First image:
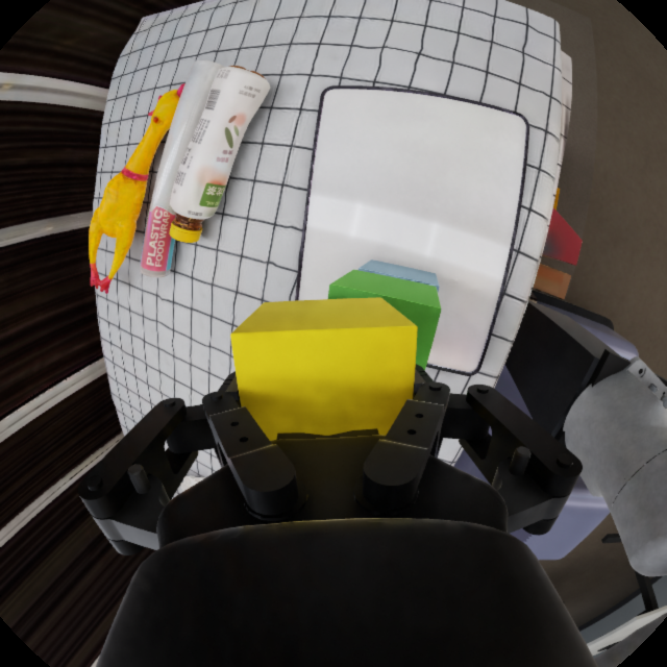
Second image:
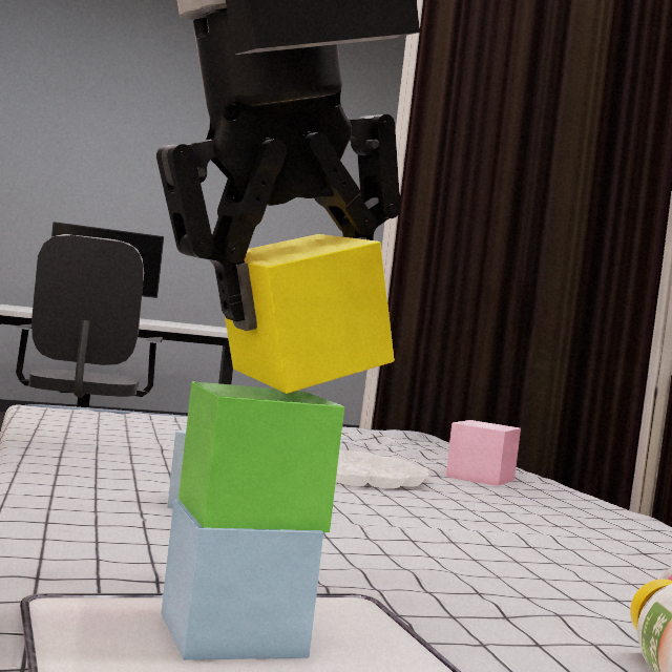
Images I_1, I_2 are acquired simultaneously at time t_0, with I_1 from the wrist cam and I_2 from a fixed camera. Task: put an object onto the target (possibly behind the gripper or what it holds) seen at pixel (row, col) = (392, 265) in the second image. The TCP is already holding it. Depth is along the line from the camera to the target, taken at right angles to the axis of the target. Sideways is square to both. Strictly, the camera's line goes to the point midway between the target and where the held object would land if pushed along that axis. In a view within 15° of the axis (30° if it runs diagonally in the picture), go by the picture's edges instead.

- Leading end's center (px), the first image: (324, 355)
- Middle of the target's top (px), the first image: (374, 347)
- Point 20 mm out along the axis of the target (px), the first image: (369, 360)
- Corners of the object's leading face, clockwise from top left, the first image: (263, 302), (381, 297), (379, 402), (274, 407)
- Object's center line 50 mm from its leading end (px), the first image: (326, 391)
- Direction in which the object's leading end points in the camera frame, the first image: [-0.04, -0.27, 0.96]
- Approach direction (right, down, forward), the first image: [0.27, -0.33, 0.90]
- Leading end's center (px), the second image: (311, 366)
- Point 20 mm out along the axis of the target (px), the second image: (269, 358)
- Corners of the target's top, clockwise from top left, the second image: (190, 381), (305, 390), (345, 405), (217, 396)
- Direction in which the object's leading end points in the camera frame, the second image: [0.13, 0.96, 0.25]
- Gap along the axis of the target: 17 mm
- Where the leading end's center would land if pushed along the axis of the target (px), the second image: (308, 395)
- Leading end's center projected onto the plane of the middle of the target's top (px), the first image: (332, 345)

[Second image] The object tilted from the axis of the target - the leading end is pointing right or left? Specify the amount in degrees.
Right, 14.2°

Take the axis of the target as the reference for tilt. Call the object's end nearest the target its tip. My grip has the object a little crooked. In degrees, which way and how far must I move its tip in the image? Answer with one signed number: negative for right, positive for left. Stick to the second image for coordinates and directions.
14.2°

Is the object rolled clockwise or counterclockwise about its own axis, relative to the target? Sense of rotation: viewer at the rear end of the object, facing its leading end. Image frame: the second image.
Counterclockwise

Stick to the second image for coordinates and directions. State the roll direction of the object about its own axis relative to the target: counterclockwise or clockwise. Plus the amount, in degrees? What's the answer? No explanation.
Counterclockwise, 10.0°

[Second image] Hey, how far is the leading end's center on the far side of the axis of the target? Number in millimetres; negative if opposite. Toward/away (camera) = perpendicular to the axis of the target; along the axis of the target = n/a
14

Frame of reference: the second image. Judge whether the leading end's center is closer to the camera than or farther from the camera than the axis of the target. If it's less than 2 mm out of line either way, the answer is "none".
Farther

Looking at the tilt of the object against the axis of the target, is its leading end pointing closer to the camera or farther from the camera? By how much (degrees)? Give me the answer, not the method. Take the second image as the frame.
Farther, 12.6°

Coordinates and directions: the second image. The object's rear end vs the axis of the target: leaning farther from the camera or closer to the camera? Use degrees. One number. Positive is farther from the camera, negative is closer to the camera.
-12.6
